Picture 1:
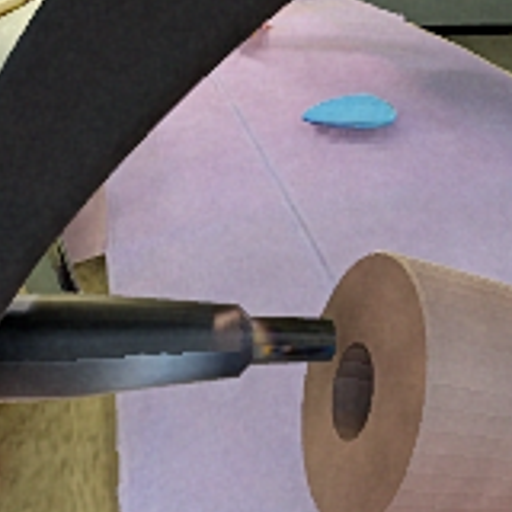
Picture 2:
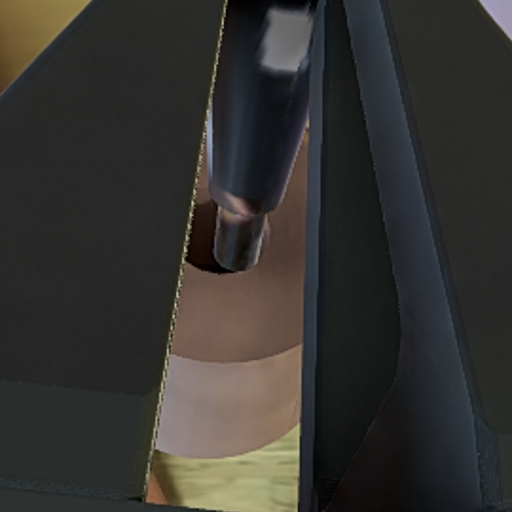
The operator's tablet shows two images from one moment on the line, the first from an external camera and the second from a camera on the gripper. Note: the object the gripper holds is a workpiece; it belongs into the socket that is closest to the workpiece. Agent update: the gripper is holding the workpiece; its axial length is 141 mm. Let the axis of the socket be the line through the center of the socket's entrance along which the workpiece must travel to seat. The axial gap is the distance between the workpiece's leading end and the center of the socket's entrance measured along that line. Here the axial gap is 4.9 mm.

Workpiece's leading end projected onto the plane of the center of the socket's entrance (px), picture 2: (232, 274)
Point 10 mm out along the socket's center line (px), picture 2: (225, 187)
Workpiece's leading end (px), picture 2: (236, 254)
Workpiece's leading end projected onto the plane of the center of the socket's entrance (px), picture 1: (366, 345)
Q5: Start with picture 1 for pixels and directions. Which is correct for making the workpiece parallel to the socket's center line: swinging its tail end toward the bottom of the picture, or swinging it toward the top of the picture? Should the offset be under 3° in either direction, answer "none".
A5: Up
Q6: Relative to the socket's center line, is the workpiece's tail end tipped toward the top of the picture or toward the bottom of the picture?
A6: Down
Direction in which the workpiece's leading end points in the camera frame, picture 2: [-0.07, 0.76, 0.65]
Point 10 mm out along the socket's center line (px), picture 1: (278, 382)
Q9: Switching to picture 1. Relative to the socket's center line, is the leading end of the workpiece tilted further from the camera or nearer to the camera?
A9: Nearer
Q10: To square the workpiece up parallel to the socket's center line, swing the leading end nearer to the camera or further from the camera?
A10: Further
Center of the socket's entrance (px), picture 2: (218, 229)
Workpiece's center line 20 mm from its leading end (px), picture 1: (166, 339)
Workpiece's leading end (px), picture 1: (330, 340)
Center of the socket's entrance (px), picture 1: (351, 391)
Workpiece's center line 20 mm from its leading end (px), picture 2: (253, 139)
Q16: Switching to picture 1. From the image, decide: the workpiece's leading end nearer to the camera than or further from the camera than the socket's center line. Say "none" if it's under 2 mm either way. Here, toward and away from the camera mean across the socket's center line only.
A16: Nearer
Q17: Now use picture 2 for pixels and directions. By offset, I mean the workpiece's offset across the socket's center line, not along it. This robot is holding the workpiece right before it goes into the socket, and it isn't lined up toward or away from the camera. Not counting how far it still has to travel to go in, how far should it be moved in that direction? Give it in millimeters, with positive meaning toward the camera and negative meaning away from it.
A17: -6.1 mm
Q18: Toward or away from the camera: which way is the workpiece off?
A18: Toward the camera
